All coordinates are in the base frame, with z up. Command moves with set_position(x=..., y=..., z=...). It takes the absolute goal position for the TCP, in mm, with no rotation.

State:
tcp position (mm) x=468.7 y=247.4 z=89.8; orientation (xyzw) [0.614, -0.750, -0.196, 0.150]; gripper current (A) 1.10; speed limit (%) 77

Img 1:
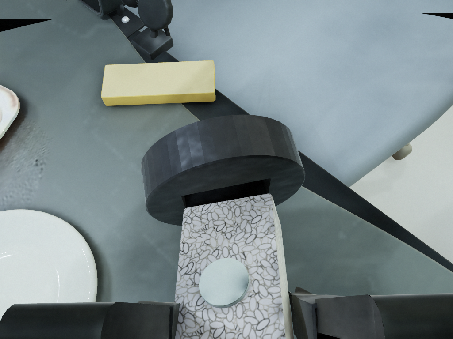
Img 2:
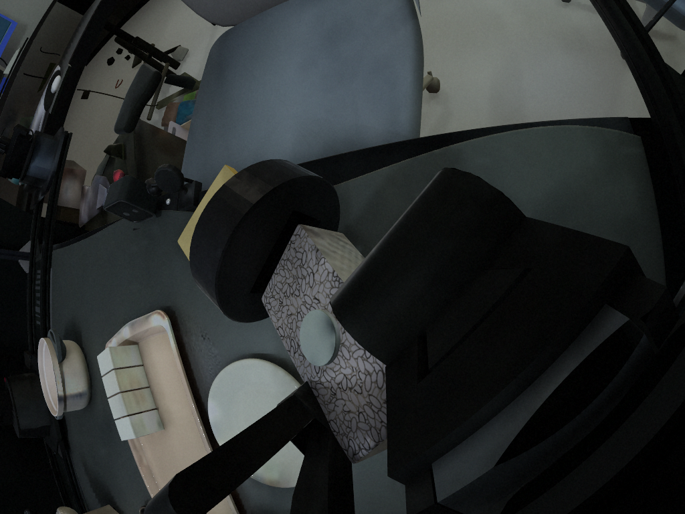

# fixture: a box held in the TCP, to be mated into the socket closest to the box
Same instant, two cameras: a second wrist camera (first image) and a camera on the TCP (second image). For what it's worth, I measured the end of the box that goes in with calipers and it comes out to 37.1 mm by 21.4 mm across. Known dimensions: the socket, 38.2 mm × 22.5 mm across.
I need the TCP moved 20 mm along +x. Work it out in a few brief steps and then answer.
Now at x=468.7 y=247.4 z=89.8
Move by x=20.0 y=0.0 z=0.0
x: 468.7 + 20.0 = 488.7
y: 247.4 + 0.0 = 247.4
z: 89.8 + 0.0 = 89.8
So: set_position(x=488.7, y=247.4, z=89.8)
